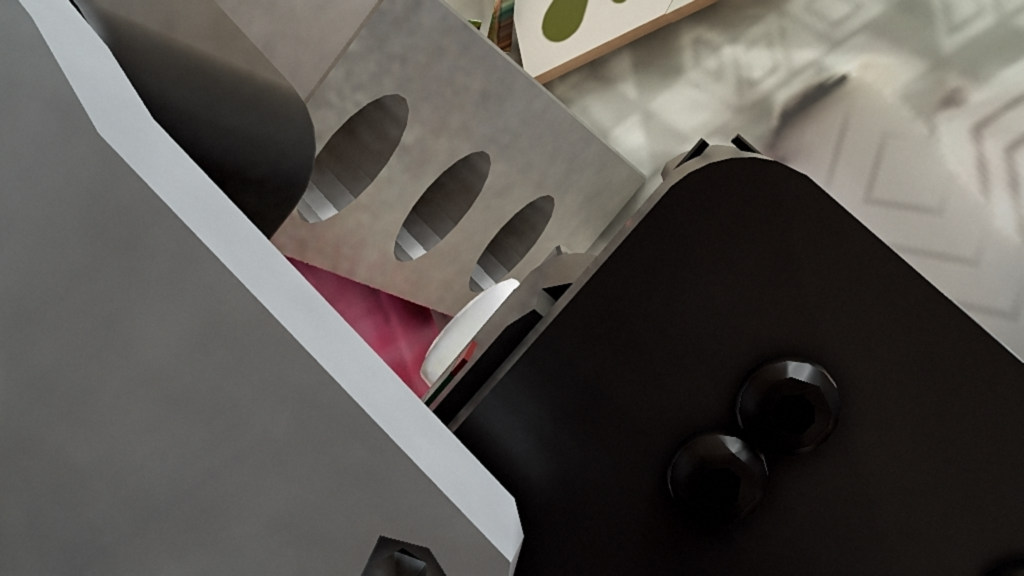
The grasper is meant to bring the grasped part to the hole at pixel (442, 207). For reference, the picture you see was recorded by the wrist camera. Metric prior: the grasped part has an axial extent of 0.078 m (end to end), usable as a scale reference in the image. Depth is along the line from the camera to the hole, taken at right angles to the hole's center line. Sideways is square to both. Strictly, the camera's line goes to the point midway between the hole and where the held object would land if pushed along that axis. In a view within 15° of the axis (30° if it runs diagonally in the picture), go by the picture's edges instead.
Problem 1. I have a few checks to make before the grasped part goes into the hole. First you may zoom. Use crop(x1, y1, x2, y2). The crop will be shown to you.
crop(240, 80, 560, 400)
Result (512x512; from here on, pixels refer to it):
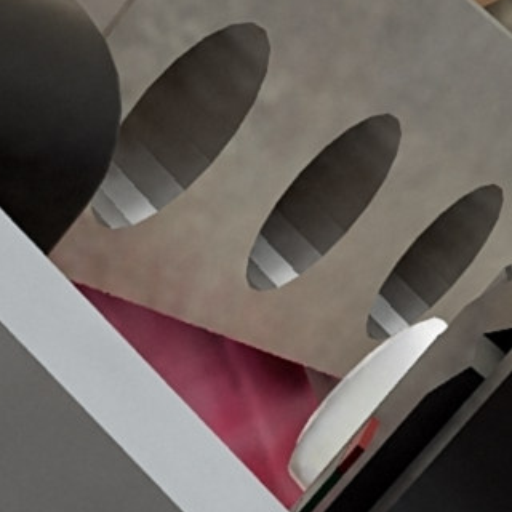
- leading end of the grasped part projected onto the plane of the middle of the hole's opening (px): (270, 293)
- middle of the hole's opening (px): (323, 204)
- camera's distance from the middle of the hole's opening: 17.8 cm
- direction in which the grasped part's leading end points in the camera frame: [-0.63, -0.68, 0.37]
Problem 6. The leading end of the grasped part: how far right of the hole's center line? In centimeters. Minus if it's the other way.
-1.20
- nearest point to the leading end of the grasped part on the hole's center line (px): (417, 297)
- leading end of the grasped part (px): (358, 389)
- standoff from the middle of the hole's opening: 1.85 cm
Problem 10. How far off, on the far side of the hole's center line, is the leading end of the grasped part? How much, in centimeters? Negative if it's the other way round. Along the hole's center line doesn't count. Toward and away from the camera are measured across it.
0.55
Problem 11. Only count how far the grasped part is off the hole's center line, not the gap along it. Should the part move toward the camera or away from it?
toward
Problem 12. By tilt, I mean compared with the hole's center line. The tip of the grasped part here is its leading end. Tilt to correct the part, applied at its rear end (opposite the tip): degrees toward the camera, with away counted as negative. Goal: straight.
10°
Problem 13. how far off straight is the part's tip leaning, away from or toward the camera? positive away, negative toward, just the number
-10°
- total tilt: 10 degrees
